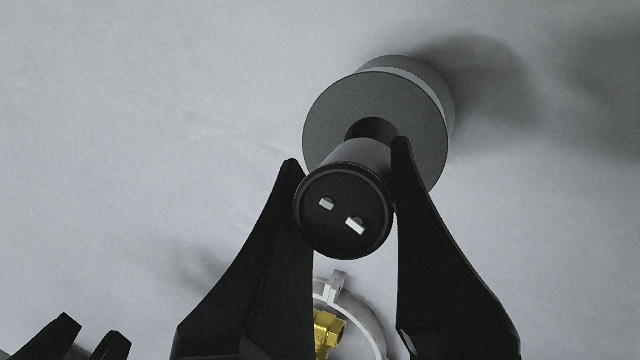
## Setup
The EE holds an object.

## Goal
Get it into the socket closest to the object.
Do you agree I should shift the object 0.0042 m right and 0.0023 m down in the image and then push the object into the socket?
Not yet. That move goes the wrong way. Move the object 0.0042 m left and 0.0023 m down in the image. Then slide it straight in.
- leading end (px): [363, 174]
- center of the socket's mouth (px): [372, 145]
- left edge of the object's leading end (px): [326, 172]
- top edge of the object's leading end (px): [364, 136]
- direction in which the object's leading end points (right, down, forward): [0.23, -0.26, 0.94]
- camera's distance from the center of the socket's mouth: 24.1 cm
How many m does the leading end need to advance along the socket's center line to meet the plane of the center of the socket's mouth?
Unclear when looking along the axis: roughly 0.0470 to 0.0720 m. A side view would help.
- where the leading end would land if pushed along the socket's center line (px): [381, 141]
